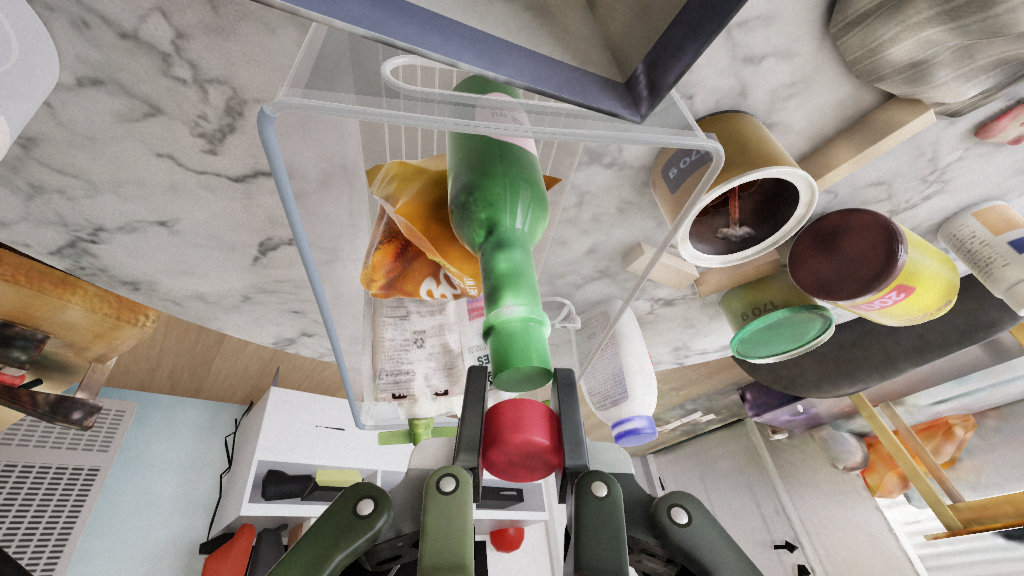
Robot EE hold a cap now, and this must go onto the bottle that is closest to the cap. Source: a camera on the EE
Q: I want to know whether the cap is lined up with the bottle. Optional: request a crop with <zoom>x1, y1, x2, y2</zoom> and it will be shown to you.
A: <zoom>430, 340, 600, 510</zoom>
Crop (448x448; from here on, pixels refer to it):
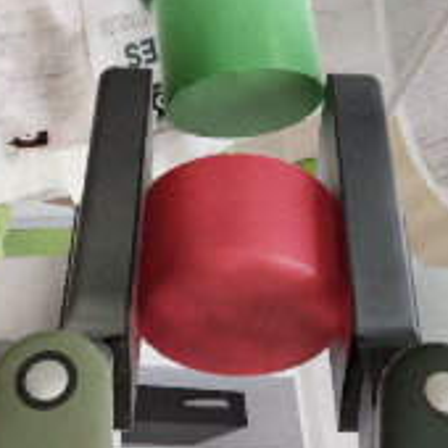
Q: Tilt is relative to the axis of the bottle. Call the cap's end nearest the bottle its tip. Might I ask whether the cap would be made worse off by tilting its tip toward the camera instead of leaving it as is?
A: No
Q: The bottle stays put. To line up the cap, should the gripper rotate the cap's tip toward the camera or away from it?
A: Rotate the tip 17.9° toward the camera.
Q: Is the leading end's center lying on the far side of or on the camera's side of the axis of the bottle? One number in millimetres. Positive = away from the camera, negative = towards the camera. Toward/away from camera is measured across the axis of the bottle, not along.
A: -2.3
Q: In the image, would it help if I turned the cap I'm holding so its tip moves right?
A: No
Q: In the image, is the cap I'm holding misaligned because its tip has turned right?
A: Yes
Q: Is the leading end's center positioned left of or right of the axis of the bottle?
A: Left
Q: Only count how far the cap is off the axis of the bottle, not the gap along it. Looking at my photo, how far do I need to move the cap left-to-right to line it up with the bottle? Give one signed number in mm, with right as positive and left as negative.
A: +2.7 mm
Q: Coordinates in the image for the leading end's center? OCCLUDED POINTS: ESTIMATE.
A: (238, 217)
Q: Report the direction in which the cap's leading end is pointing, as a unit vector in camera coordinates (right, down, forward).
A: [0.03, -0.58, 0.81]
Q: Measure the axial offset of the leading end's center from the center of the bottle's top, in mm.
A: 15.3 mm
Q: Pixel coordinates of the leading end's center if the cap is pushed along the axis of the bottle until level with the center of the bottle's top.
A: (223, 101)
